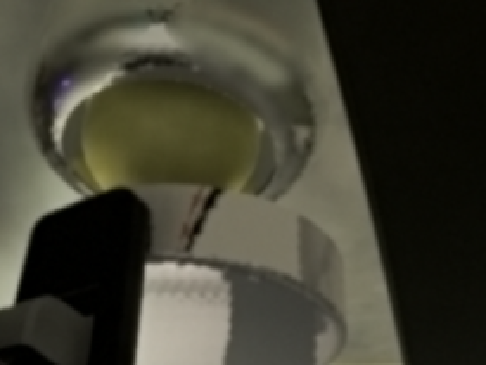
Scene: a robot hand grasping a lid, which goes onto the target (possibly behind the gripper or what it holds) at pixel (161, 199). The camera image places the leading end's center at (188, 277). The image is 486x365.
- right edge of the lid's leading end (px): (339, 290)
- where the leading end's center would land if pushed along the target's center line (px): (196, 203)
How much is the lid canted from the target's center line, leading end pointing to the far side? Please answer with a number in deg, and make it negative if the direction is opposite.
0
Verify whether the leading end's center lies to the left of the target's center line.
no
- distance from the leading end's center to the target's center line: 8 mm
